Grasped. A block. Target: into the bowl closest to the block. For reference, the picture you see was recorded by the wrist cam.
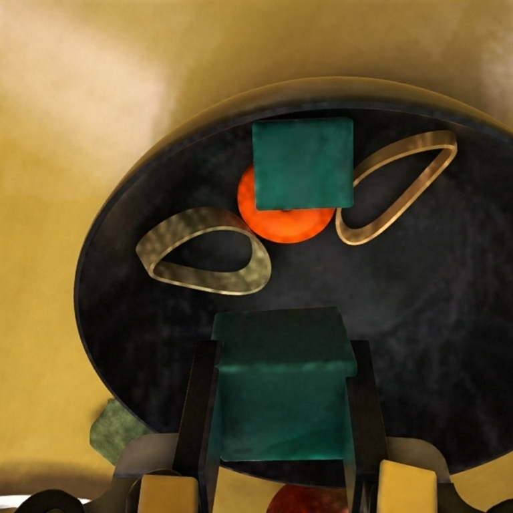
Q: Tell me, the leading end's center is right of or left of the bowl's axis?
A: Left
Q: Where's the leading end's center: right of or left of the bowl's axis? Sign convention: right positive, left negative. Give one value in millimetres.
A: -15.9
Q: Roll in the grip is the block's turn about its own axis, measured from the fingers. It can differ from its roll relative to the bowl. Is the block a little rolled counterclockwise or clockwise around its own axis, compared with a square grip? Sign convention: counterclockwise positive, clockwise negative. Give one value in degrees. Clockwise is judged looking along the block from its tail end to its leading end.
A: 5
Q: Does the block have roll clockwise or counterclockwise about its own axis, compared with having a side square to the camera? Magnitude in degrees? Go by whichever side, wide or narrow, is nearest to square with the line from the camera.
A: Counterclockwise, 10 degrees
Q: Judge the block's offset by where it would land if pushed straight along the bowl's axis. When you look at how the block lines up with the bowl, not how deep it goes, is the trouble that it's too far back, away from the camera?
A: No
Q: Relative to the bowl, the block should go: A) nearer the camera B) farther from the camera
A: B
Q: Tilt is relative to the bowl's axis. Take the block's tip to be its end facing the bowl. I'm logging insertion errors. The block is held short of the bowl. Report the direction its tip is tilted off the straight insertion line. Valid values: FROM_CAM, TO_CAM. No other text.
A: FROM_CAM
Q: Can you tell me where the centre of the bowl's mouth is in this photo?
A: x=331, y=350
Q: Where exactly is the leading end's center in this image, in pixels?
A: x=280, y=351
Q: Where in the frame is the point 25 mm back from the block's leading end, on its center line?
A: x=275, y=408
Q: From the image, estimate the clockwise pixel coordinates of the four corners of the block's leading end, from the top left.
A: x=212, y=311, x=339, y=303, x=344, y=390, x=226, y=394
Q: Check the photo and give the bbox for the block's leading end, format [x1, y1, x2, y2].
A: [212, 303, 344, 394]
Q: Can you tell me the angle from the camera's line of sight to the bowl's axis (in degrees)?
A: 48 degrees
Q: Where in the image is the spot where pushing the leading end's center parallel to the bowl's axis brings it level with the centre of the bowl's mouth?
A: x=282, y=321
